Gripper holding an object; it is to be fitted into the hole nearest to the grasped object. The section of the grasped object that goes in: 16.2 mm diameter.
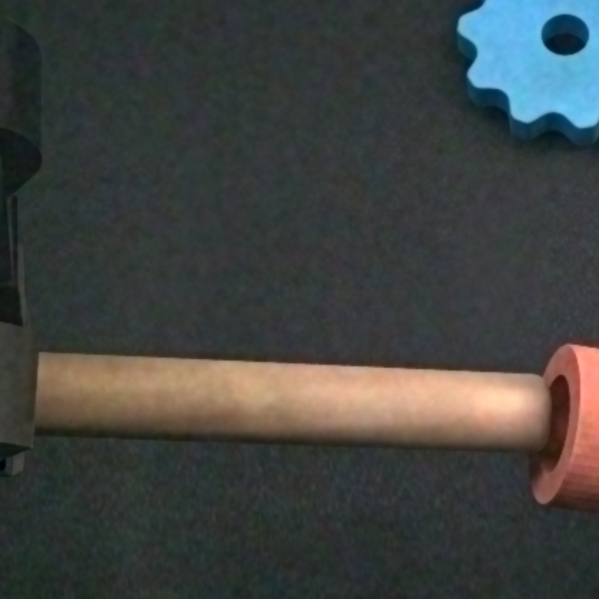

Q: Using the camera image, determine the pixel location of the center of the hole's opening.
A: [553, 424]

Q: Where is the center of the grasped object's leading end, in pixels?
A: [544, 414]

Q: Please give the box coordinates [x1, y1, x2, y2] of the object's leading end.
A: [534, 376, 555, 452]

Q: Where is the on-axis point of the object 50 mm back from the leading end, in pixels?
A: [294, 407]

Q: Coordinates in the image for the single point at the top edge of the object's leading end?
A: [546, 375]

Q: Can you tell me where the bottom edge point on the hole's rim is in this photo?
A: [545, 474]

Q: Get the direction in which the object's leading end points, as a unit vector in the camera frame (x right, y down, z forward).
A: [0.98, 0.02, 0.22]

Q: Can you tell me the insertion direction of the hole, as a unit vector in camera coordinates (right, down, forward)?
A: [0.96, 0.14, 0.23]

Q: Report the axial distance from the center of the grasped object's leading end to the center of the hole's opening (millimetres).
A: 1 mm

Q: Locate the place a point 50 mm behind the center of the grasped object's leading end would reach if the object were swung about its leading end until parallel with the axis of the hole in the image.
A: [298, 375]

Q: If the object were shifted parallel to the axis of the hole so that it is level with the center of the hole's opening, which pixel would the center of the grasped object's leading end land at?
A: [548, 414]

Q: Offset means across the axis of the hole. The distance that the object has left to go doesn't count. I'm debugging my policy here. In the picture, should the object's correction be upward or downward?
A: Downward

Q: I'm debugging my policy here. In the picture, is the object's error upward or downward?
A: Upward

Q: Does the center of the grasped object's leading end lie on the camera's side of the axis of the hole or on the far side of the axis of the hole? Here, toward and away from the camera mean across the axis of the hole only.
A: Far side

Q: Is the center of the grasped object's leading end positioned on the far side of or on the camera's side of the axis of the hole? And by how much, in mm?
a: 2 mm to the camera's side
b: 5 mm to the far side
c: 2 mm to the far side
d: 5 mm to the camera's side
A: b

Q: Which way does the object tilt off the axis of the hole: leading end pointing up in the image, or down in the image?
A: Up

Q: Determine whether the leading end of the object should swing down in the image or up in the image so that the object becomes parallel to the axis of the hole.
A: Down
